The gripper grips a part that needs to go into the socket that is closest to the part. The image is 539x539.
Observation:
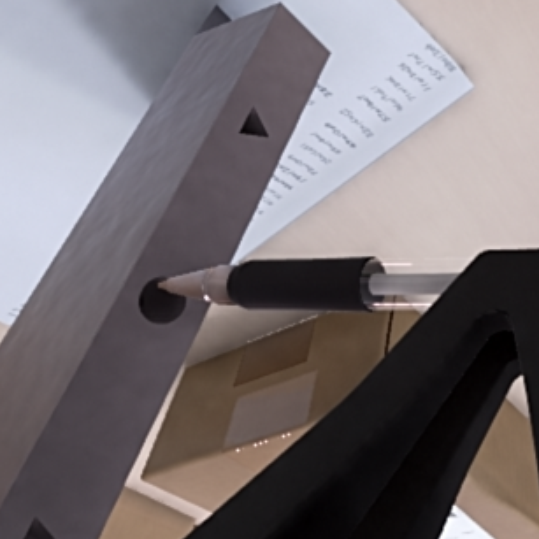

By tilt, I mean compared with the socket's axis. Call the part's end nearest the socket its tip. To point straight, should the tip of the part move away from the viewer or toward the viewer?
away
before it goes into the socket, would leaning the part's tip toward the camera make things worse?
yes
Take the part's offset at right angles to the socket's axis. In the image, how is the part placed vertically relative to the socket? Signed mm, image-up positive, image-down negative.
+3.3 mm
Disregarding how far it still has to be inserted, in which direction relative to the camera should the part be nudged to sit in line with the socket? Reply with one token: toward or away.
away
